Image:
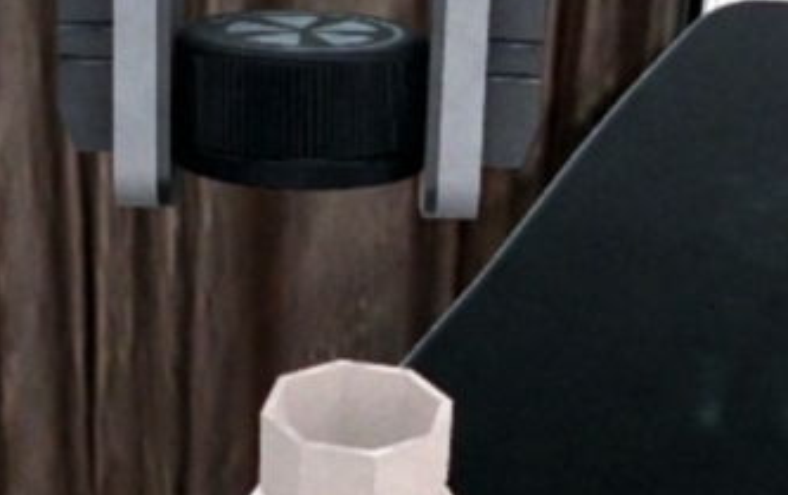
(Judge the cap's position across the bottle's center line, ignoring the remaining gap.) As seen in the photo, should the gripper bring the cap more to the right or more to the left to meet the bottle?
It should bring it more to the right.

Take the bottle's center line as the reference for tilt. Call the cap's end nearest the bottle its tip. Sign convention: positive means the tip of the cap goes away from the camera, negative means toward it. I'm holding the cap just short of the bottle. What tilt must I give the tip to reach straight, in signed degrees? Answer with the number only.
10

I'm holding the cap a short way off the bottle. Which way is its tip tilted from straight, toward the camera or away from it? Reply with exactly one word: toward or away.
toward
